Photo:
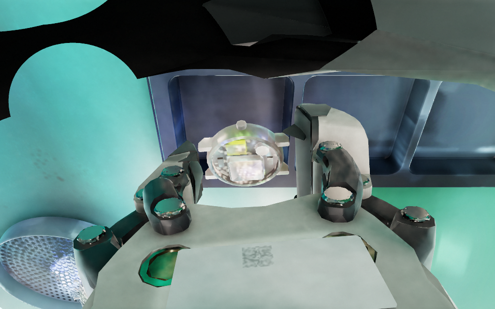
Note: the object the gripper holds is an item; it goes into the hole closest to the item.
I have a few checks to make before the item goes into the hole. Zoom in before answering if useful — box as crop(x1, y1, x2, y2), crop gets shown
crop(80, 0, 380, 300)
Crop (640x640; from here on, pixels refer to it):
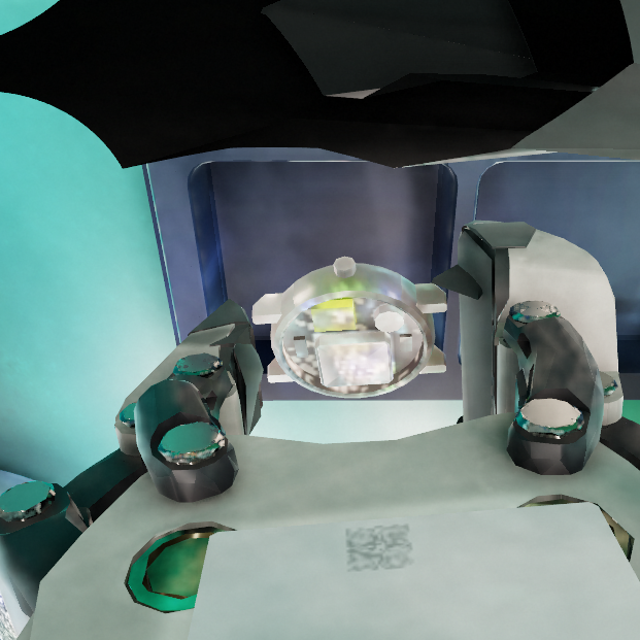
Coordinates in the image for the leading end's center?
(352, 318)
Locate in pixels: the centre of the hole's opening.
(325, 278)
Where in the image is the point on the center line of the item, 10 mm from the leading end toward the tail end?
(353, 349)
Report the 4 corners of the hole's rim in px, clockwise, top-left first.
(185, 161), (458, 161), (439, 372), (217, 372)
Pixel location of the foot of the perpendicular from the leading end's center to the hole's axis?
(323, 318)
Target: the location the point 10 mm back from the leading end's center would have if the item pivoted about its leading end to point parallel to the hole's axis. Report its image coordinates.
(352, 345)
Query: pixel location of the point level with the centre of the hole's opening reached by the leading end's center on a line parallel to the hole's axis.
(352, 277)
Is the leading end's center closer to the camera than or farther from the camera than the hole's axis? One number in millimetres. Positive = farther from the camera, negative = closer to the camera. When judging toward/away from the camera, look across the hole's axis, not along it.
-0.5
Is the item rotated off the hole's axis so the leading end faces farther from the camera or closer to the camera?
Closer
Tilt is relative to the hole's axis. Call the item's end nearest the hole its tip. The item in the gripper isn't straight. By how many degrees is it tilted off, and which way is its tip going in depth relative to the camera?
8°, tip toward the camera
